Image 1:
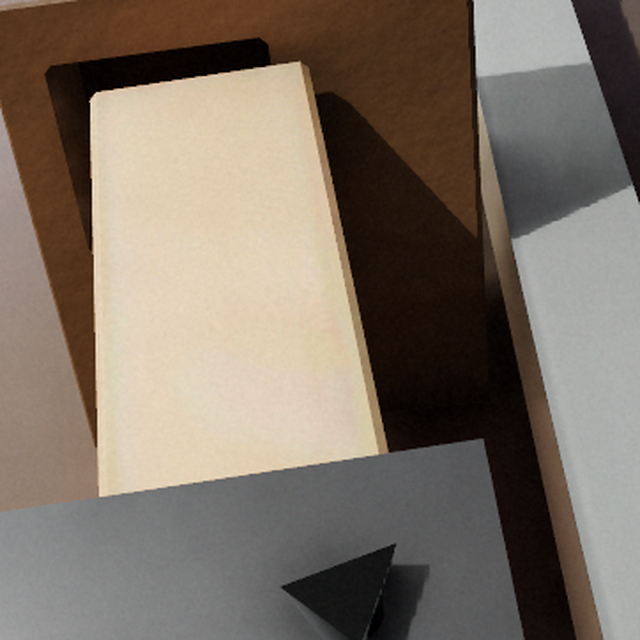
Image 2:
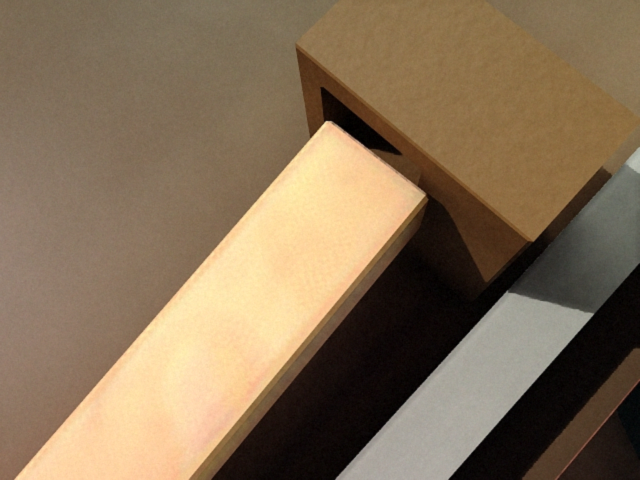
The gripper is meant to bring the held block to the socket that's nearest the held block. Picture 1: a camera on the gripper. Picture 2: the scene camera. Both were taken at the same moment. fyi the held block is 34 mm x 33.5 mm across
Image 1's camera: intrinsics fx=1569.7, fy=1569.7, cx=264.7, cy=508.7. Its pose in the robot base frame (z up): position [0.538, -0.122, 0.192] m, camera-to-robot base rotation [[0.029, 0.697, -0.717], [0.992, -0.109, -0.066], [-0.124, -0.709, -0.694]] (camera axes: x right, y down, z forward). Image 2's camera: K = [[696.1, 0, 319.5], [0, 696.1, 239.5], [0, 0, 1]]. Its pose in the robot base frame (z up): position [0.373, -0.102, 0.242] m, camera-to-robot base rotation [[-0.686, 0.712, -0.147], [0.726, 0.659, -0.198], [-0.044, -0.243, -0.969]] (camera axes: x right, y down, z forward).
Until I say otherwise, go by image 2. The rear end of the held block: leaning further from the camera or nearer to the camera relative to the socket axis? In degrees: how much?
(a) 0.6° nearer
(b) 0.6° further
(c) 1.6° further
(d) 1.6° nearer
c
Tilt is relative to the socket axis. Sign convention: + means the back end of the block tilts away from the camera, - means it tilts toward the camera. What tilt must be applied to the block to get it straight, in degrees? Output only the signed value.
-1.6
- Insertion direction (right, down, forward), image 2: [0.69, -0.71, 0.15]
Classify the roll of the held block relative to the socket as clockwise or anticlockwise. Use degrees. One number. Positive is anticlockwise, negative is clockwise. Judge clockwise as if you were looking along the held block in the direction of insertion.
-0.7
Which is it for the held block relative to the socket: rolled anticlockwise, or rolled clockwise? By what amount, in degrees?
0.7° clockwise
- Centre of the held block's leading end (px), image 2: (377, 175)
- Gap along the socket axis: 2.8 mm
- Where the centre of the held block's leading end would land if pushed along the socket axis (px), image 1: (213, 158)
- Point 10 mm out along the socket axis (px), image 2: (343, 177)
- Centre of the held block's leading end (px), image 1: (213, 168)
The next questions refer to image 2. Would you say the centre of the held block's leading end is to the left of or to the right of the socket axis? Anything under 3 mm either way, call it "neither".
Right
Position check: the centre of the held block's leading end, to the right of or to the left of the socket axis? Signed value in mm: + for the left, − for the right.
-6.3
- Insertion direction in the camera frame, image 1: [-0.03, -0.70, 0.72]
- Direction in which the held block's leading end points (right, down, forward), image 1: [-0.09, -0.72, 0.69]
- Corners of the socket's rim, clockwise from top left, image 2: (320, 84), (421, 170), (410, 210), (325, 137)
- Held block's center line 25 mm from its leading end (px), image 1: (224, 264)
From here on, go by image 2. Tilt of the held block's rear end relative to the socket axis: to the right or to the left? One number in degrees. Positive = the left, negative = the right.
-3.6
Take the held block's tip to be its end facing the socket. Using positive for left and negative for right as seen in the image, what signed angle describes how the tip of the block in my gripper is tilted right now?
3.6°
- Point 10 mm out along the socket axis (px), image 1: (173, 186)
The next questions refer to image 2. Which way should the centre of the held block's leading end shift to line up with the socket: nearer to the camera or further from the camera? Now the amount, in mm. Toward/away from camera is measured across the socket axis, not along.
0.8 mm nearer
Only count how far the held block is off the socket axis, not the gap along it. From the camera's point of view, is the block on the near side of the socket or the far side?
The far side.
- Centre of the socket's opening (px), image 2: (368, 152)
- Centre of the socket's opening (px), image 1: (173, 151)
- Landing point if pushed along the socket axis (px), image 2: (384, 168)
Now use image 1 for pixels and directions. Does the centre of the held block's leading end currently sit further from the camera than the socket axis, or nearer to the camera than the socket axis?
Further
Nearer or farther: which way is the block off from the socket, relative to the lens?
Farther
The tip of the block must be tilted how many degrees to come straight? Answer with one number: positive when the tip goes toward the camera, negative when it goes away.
-1.8°
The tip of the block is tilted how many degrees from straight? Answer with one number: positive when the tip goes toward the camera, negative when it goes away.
+1.8°
